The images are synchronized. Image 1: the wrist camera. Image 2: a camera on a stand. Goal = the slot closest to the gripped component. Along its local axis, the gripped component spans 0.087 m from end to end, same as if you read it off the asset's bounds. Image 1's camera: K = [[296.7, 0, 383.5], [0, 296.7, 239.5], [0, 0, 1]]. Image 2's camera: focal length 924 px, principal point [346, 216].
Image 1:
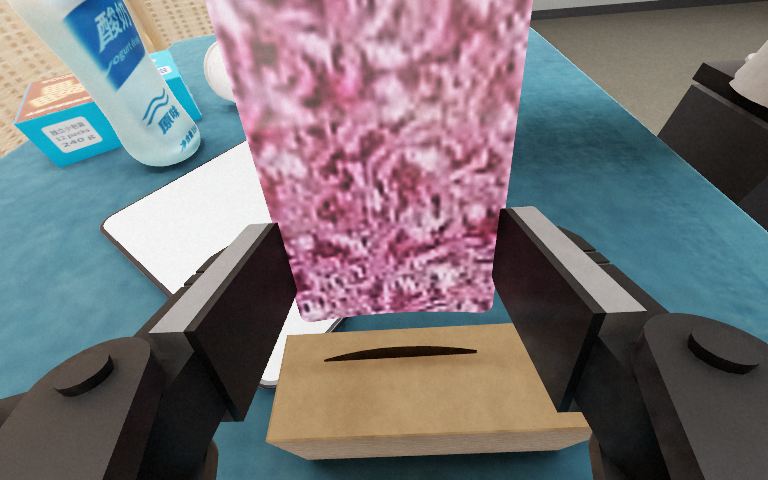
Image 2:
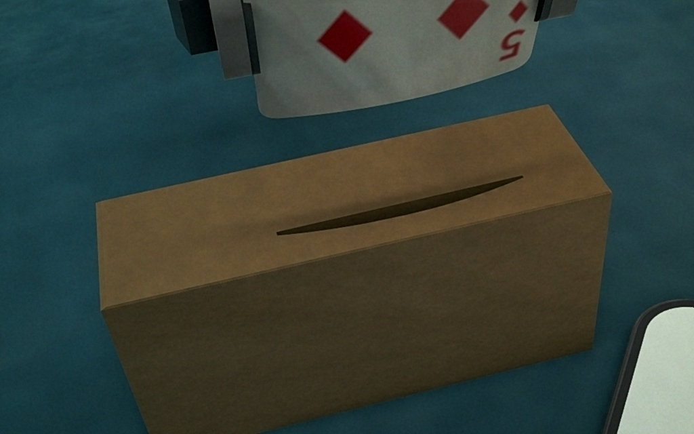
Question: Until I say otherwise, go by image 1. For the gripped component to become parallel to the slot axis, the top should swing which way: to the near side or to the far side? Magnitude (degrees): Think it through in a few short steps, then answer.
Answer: If it were straight, the gripped component would be seen about 27° from end-on
It's seen about 46° from end-on
Its top leans 46 - 27 = 19° to the far side, so its bottom points to the near side
=> Near side, 19 degrees
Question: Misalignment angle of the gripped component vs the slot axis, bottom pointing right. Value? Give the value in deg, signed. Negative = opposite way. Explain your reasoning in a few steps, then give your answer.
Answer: Bottom at [395, 315]
50 mm back along its center line: [382, 143]
If it were straight, that would be at [385, 177]
The difference has a component of 1.0 px left
At about 5.2 px/mm, that's 1.0 / 5.2 = 0.2 mm
Its top leans asin(0.2 / 50) = 0° that way
=> 0
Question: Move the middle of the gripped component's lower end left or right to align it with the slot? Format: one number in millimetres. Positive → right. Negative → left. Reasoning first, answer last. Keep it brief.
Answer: Bottom at [395, 315], slot at [399, 352]
Gap along the axis ≈ 29.5 mm
Pushed straight in, it lands at [398, 352]
Its miss has a component of 1.3 px left
Scale that way ≈ 2.69 px/mm
Offset = 1.3 / 2.69 = 0.5 mm
=> 0.5
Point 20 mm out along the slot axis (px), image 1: [398, 328]
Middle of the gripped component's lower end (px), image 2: [398, 96]
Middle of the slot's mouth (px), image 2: [403, 209]
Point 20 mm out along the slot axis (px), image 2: [399, 135]
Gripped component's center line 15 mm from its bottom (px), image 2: [401, 45]
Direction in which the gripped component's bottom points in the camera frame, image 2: [0.01, 0.51, 0.86]
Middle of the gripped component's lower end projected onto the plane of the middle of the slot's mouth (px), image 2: [405, 207]
